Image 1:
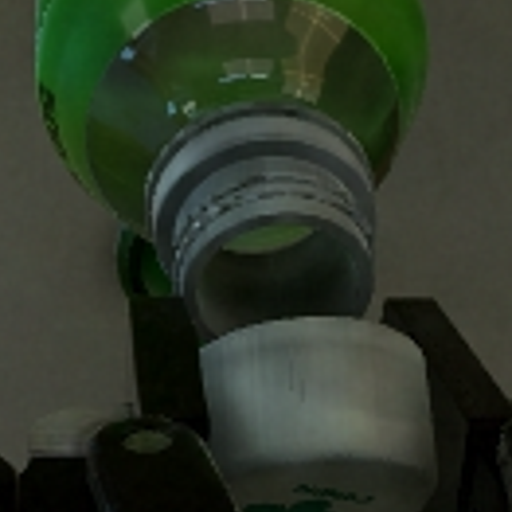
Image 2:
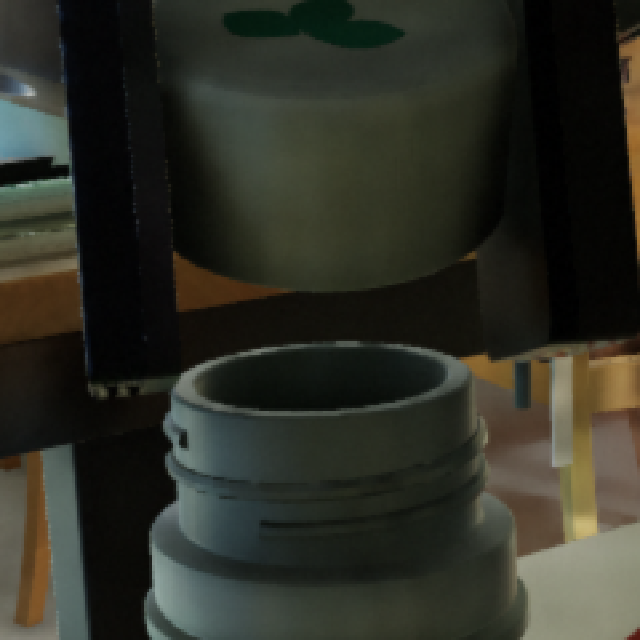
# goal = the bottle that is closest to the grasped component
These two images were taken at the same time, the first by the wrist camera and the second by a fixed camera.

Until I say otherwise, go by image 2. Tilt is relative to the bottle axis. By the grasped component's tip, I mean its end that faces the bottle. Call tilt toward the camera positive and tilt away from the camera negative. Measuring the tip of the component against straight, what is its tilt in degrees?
-22°

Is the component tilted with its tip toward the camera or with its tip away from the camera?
It's tilted 22° with its tip away from the camera.

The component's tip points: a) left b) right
a

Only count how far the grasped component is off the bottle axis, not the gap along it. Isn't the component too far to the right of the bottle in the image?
Yes

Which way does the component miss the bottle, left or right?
right
